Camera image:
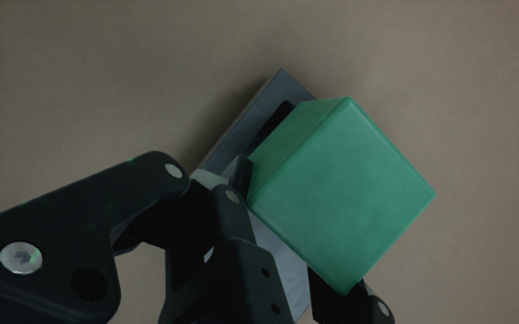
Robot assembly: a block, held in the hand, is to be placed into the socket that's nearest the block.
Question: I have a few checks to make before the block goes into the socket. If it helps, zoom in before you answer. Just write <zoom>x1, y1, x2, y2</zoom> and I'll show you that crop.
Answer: <zoom>230, 70, 460, 300</zoom>
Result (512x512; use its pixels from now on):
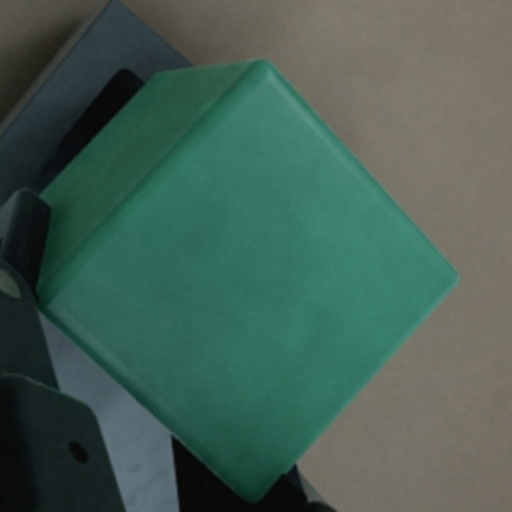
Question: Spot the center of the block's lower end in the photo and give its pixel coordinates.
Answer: (157, 239)
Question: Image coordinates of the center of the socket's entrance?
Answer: (137, 227)
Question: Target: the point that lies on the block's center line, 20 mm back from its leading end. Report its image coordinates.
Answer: (191, 256)
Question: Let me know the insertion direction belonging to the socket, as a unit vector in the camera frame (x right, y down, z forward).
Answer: [-0.12, -0.12, 0.99]
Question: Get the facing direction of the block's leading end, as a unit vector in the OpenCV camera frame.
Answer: [-0.21, -0.11, 0.97]
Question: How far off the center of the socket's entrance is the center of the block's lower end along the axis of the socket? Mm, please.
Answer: Can't tell exactly from nearly end-on: probably 0 to 18 mm. A look from the side would help.
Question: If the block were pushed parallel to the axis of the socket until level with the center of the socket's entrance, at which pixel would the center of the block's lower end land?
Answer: (146, 231)
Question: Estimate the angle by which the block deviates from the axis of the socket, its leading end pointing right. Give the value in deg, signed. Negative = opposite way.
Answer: -5
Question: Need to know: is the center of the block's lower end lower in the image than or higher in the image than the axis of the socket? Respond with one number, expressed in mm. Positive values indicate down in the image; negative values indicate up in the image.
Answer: 0.9
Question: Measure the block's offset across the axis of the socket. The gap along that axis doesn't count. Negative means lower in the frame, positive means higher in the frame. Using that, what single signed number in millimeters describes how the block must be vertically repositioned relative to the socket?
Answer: +0.9 mm
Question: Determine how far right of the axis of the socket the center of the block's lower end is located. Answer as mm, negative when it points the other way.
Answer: 1.9
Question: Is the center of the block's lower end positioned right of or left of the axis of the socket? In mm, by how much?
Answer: 1.9 mm right
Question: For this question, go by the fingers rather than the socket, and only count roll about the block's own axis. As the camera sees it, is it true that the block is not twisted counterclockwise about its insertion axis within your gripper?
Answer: Yes
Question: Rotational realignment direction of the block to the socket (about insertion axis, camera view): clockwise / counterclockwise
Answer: counterclockwise
